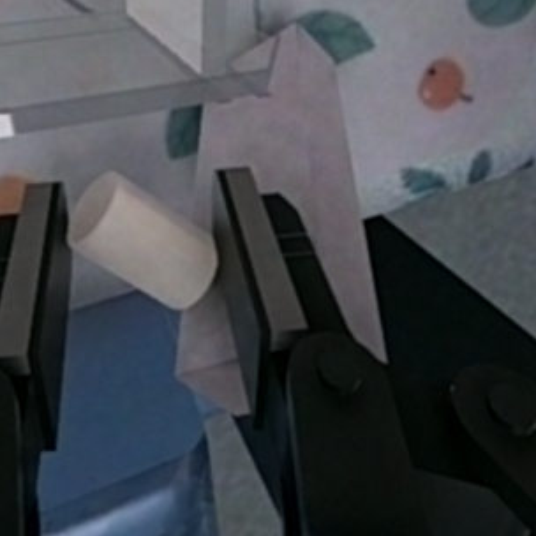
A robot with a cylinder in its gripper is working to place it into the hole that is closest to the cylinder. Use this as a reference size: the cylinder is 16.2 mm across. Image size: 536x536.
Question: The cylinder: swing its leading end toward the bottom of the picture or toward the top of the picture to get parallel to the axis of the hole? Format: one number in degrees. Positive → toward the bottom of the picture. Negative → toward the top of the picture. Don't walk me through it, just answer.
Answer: 3

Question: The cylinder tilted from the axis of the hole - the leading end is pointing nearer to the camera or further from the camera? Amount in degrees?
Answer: Nearer, 3°

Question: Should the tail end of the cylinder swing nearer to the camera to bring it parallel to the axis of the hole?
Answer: Yes
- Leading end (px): (192, 271)
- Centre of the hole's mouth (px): (235, 269)
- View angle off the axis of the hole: 50°
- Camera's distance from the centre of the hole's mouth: 13.6 cm
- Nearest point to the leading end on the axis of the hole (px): (207, 247)
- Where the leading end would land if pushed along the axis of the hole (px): (221, 292)
